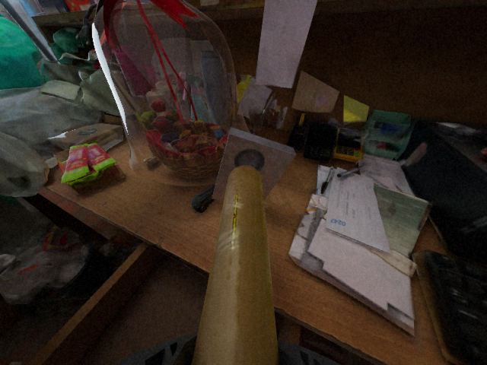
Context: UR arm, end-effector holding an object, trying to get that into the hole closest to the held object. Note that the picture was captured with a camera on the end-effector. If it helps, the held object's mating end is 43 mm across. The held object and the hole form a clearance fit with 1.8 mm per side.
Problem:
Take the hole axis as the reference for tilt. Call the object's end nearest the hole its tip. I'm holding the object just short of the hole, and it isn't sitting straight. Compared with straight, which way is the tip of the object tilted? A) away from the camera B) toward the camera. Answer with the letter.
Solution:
A
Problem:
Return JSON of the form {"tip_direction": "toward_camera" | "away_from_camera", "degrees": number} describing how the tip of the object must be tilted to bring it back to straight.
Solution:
{"tip_direction": "toward_camera", "degrees": 4}
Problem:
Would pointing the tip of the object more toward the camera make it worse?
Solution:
No
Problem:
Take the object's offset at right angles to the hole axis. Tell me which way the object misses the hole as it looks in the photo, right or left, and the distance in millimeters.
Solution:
Left, 5 millimeters
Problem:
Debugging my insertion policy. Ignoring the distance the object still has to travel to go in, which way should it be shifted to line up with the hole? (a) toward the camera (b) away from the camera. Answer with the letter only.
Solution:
b
